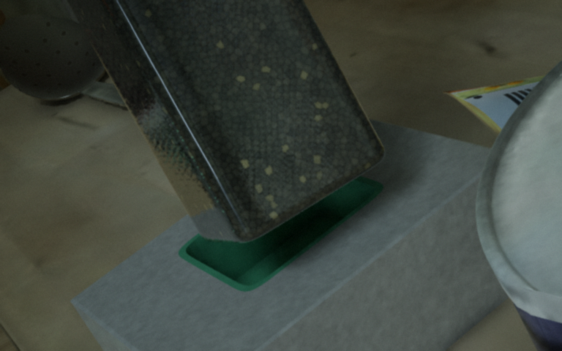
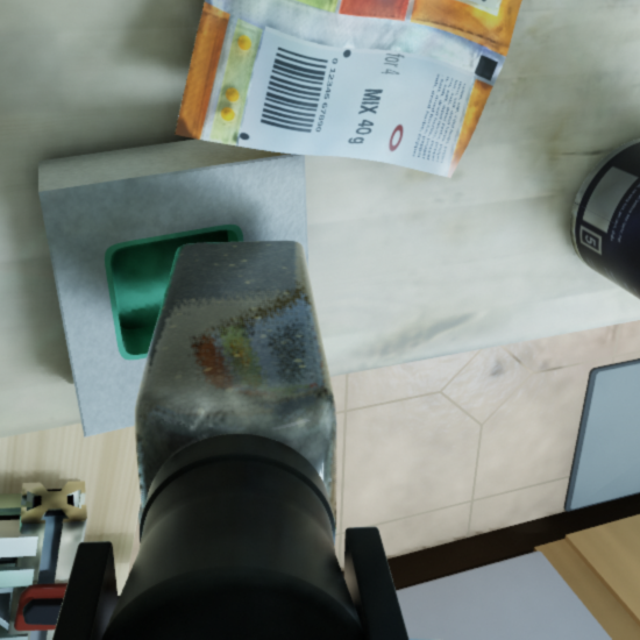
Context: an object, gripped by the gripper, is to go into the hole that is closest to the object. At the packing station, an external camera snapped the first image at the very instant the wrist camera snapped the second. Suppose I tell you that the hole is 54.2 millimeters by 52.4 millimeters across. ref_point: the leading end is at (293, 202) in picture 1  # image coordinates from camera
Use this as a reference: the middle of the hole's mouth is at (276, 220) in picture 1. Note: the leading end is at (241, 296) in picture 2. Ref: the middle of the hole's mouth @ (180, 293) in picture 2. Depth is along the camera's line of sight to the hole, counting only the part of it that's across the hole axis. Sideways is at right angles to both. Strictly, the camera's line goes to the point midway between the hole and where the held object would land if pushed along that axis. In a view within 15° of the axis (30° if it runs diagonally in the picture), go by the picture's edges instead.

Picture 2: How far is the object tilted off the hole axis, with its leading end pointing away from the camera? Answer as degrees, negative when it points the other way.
10

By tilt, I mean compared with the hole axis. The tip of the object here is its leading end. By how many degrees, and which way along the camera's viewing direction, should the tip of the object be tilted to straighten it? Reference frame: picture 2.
10° toward the camera

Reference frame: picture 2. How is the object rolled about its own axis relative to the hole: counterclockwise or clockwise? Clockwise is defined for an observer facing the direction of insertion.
clockwise

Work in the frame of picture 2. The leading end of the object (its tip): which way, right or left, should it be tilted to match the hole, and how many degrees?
Left, 13°

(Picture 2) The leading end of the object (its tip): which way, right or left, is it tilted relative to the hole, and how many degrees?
Right, 13°
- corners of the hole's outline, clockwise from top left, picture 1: (179, 250), (299, 161), (381, 188), (250, 289)
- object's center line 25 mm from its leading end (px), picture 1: (253, 130)
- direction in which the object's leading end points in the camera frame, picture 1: [0.48, 0.87, 0.11]
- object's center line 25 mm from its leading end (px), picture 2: (241, 324)
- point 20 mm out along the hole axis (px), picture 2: (189, 316)
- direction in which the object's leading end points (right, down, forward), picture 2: [-0.01, -0.29, 0.96]
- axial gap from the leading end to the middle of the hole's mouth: 12.8 mm
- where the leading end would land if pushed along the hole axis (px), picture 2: (234, 282)
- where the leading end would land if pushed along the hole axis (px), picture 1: (312, 235)

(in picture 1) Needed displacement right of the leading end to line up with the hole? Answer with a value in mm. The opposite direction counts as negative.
-7.4
